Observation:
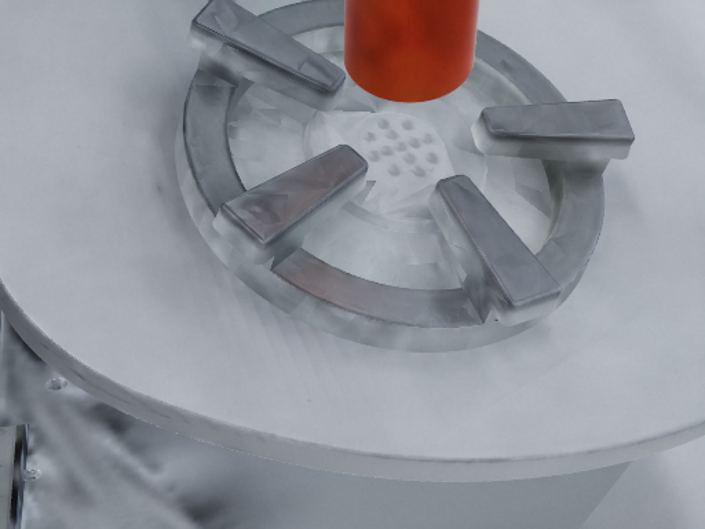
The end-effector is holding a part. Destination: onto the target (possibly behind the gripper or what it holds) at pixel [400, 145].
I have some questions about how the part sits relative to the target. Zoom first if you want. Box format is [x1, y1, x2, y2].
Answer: [200, 0, 500, 300]
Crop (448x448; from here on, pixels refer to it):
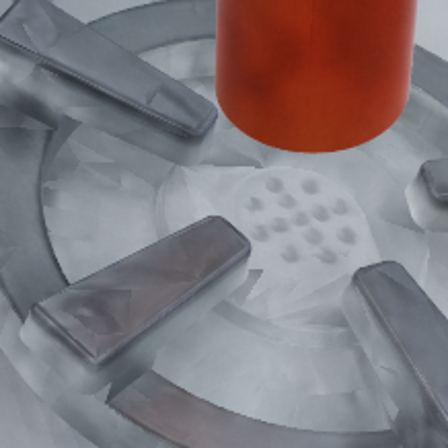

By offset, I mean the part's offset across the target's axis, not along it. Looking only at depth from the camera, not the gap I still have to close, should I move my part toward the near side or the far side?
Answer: Toward the far side.

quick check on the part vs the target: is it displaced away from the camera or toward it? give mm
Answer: toward the camera, 8 mm

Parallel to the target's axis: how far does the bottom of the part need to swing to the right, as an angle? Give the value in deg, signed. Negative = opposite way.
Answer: -14
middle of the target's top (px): [299, 216]
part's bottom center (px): [311, 90]
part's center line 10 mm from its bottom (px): [313, 48]
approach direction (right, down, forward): [-0.23, 0.60, 0.77]
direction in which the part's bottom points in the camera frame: [0.01, 0.65, 0.76]
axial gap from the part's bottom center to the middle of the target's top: 3.9 cm
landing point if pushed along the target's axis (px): [260, 232]
